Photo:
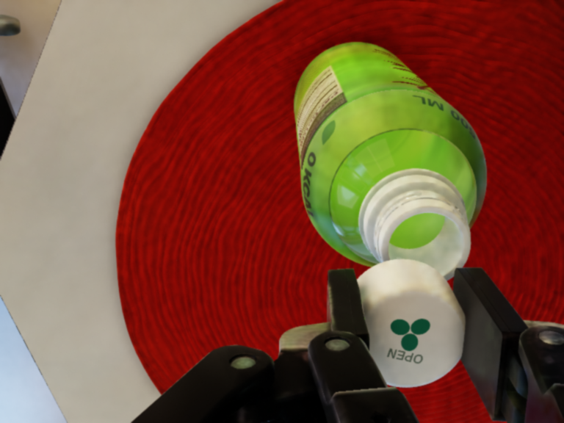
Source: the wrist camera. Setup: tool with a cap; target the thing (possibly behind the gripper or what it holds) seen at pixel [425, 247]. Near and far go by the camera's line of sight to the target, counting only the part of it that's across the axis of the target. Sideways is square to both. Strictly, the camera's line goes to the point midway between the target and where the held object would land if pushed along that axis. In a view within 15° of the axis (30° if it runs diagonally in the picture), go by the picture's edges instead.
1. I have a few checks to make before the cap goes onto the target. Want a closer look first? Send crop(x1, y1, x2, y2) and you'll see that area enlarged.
crop(200, 123, 500, 423)
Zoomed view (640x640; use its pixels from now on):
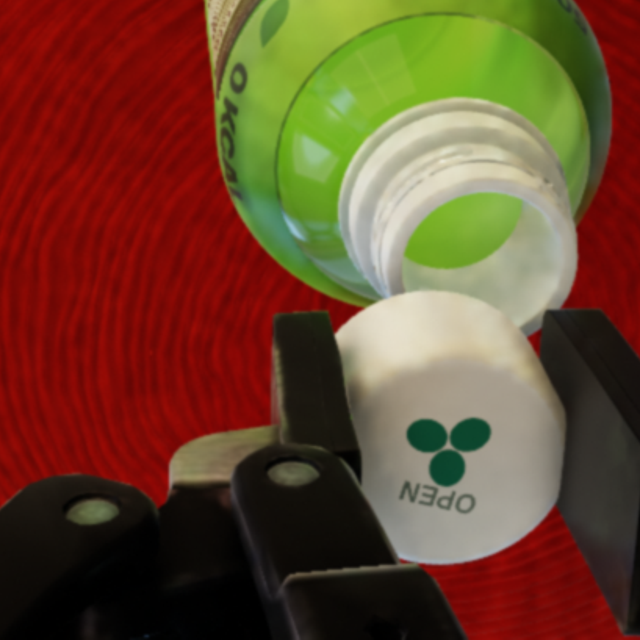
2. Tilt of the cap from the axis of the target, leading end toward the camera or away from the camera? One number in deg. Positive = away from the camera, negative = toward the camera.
2.2
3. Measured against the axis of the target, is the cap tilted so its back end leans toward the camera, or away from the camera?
toward
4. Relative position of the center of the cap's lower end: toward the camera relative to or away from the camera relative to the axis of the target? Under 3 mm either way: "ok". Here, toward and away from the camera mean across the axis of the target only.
away
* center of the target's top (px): [481, 266]
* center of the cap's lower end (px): [423, 393]
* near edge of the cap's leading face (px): [382, 295]
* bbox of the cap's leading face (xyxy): [308, 287, 539, 493]
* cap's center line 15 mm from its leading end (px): [444, 451]
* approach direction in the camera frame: [0.00, -0.36, 0.93]
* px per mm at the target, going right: 7.8
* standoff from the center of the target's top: 5.5 mm
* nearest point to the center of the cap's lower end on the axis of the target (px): [491, 285]
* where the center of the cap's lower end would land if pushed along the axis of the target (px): [416, 372]
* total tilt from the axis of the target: 2.3 degrees
